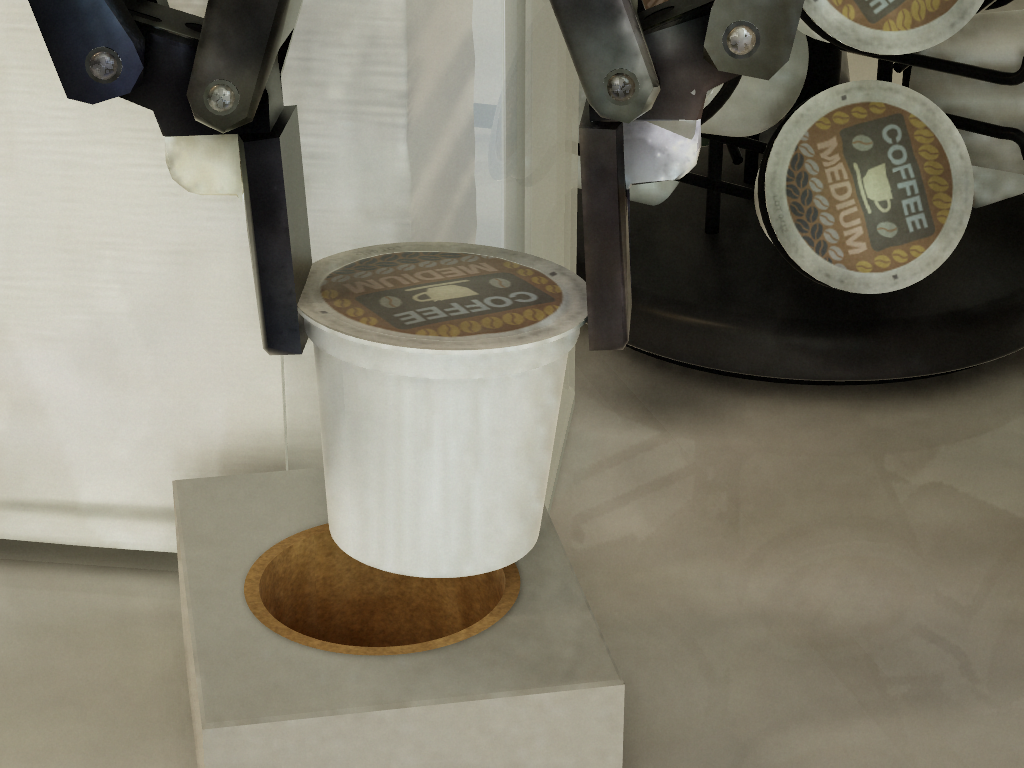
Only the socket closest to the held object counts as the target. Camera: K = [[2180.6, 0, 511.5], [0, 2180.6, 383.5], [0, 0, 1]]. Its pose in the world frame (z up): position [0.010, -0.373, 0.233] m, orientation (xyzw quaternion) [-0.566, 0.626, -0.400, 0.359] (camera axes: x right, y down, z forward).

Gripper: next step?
Swing the held object's top 3 deg to the left and 2 deg toward the viewer, pivoting on its leading end. Shift the held object 0.92 cm to the left and 0.14 cm toward the viewer. Then slide it straight in.
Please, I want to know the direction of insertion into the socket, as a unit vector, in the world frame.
[0.00, 0.00, -1.00]
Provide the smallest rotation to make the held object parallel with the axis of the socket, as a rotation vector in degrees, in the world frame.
[-3, -2, 0]
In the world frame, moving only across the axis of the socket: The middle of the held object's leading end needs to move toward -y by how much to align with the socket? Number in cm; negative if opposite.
-0.92
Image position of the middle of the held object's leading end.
(434, 531)
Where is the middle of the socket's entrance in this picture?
(382, 581)
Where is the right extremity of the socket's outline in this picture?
(505, 578)
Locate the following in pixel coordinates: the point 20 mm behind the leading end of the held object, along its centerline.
(437, 427)
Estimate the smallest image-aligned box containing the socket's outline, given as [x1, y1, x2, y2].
[259, 523, 504, 646]
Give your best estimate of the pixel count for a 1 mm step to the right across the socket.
5.7
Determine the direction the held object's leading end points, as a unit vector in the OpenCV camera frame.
[-0.05, 0.92, 0.39]
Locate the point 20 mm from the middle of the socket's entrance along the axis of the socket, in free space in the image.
(380, 480)
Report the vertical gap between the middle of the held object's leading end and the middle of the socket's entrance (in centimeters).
0.91
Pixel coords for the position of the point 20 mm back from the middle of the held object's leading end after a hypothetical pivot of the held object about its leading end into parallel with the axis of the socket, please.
(432, 428)
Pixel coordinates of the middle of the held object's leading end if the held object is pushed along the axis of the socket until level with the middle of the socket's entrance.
(434, 576)
